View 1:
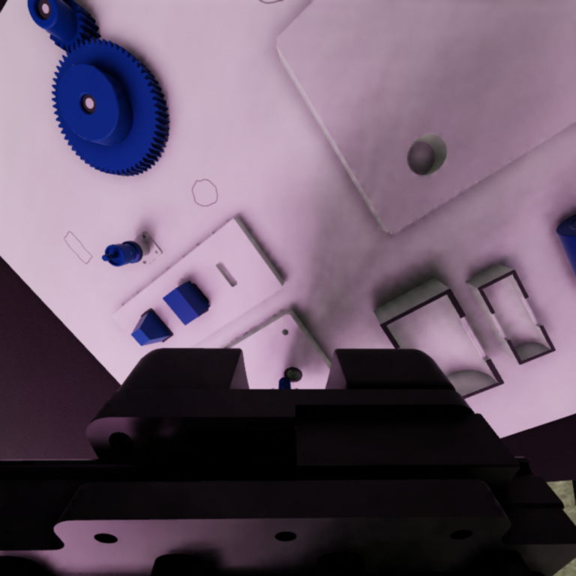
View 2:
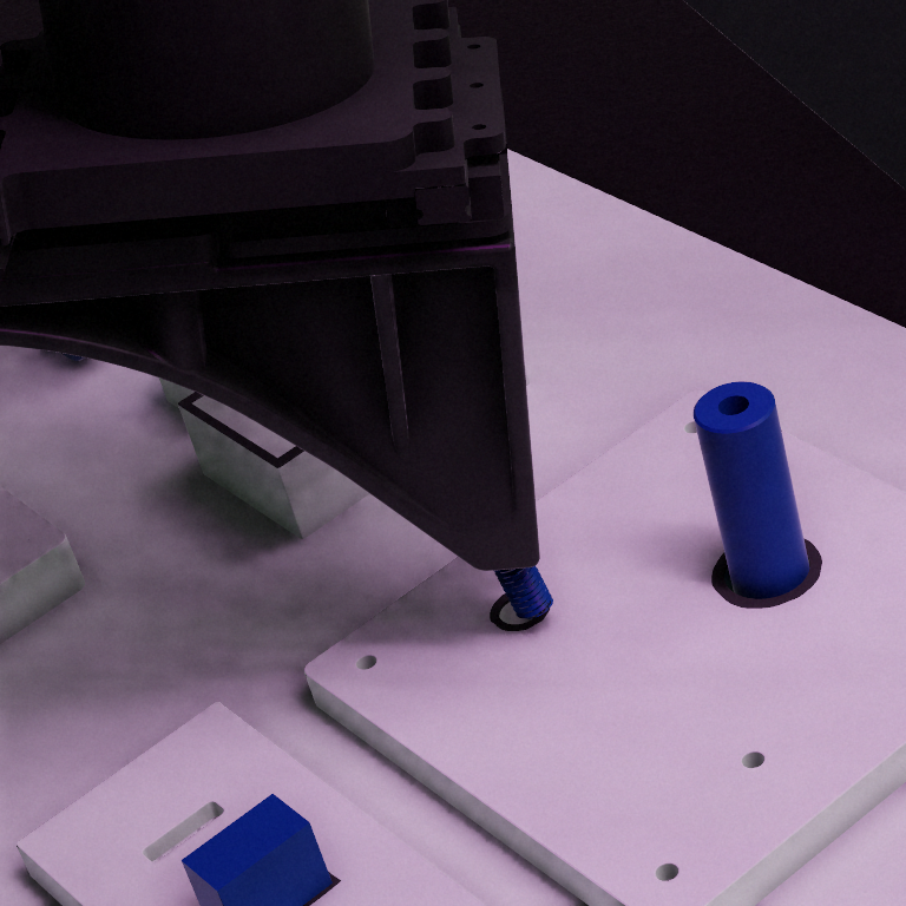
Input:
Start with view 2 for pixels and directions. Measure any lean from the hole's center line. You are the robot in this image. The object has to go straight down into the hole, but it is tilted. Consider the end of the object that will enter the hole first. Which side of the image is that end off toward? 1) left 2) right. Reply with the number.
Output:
2

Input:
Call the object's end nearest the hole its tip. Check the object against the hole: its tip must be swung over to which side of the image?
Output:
Left

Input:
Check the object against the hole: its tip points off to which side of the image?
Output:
Right

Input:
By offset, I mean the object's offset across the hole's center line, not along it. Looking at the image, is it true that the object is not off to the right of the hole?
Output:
No

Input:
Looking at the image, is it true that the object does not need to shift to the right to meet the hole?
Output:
Yes

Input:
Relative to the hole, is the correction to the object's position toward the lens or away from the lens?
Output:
Away from the lens

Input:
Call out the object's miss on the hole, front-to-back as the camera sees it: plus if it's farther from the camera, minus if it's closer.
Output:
-5.6 mm

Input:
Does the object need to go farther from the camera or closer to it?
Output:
Farther from the camera, by 5.6 mm.

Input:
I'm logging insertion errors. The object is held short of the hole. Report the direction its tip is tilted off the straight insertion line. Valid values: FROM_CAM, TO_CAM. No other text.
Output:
TO_CAM

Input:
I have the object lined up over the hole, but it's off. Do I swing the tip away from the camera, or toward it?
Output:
Away from the camera.

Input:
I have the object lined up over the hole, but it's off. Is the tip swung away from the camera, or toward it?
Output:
Toward the camera.
